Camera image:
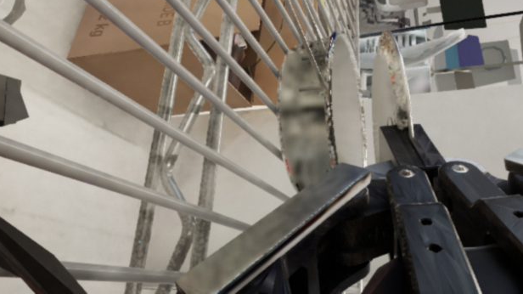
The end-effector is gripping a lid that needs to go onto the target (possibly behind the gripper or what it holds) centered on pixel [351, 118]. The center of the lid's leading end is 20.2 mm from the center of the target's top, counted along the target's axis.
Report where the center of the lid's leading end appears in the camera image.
(383, 136)

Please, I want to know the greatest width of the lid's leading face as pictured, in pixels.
184

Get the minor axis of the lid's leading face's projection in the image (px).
26

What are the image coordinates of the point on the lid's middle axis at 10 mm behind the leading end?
(404, 134)

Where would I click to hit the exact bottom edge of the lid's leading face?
(389, 227)

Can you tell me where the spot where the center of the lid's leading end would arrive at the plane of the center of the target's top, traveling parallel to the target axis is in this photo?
(341, 139)

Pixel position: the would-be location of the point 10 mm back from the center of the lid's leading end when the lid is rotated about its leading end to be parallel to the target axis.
(404, 134)

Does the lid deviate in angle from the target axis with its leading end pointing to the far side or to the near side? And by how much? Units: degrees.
14° to the near side

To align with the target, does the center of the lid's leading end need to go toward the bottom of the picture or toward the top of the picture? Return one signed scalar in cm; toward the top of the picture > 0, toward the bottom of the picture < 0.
1.02

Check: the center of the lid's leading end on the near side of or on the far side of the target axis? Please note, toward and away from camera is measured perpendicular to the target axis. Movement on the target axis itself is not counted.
near side

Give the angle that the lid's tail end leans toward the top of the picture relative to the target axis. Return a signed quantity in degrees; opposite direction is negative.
-1

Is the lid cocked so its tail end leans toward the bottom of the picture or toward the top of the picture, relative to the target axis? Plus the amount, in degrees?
1° down
